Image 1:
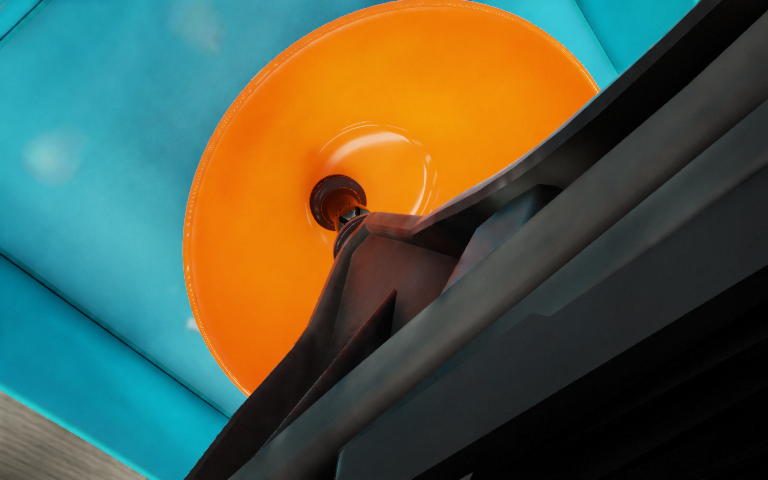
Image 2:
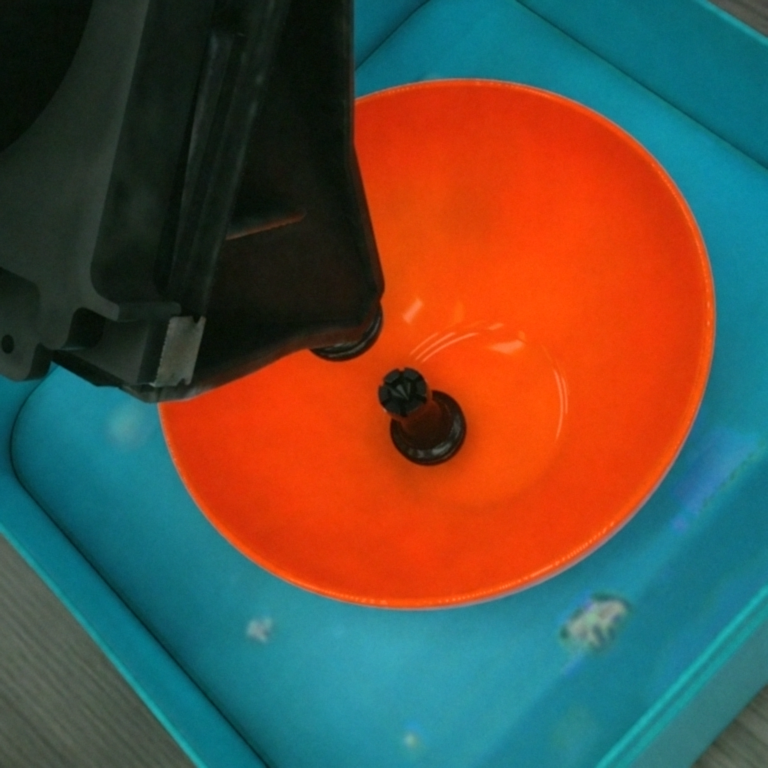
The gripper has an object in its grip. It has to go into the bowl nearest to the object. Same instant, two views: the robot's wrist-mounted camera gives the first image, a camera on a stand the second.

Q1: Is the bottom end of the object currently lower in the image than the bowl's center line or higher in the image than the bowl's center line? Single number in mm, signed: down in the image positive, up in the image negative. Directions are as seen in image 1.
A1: -2.1
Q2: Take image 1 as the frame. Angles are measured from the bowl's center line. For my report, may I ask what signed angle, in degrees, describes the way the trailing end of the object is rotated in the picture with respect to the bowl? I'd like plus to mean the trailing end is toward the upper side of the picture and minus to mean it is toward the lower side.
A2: +4.0°
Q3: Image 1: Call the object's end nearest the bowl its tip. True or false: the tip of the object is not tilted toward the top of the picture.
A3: True
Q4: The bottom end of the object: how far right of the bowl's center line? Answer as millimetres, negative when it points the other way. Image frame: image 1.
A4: -15.6
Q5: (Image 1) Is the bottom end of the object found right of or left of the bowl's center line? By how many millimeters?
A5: Left, 15.6 mm
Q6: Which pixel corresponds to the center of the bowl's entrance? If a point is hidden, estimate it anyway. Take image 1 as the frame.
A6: [428, 248]
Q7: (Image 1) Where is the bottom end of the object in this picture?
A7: [367, 248]
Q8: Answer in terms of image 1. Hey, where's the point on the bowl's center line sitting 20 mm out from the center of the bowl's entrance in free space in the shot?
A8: [461, 280]
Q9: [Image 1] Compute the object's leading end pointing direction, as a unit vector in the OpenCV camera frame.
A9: [-0.32, -0.27, 0.91]
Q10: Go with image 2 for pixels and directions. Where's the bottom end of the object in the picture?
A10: [343, 325]
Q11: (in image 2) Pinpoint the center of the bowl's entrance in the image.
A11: [420, 323]
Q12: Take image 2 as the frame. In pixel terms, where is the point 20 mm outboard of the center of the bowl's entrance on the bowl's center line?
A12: [394, 279]
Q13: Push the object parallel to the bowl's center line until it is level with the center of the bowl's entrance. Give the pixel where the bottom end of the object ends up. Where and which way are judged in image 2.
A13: [344, 327]
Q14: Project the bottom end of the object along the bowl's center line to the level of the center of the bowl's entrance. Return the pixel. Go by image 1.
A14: [366, 247]
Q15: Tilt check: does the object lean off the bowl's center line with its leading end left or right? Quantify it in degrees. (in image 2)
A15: Left, 1.4 degrees
